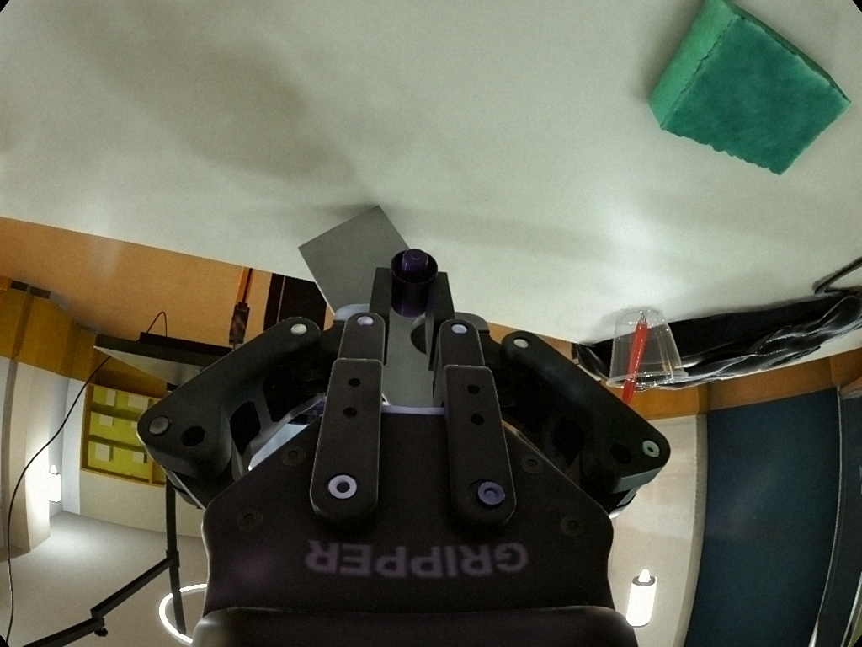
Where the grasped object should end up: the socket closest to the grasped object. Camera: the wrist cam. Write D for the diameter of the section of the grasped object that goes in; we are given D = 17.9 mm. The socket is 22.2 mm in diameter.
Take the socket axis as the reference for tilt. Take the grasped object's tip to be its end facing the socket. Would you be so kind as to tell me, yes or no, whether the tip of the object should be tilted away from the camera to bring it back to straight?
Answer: Yes
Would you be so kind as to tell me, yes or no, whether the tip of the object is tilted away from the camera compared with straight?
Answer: No
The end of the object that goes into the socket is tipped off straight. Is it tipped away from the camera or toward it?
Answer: toward
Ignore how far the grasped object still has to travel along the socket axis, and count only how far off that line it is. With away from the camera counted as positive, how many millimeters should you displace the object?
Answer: -3 mm
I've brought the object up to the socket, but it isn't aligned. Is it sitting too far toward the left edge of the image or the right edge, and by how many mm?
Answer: The left edge, 13 mm
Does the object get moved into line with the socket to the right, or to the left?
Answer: right
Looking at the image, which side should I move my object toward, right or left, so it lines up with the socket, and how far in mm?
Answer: Right, 13 mm
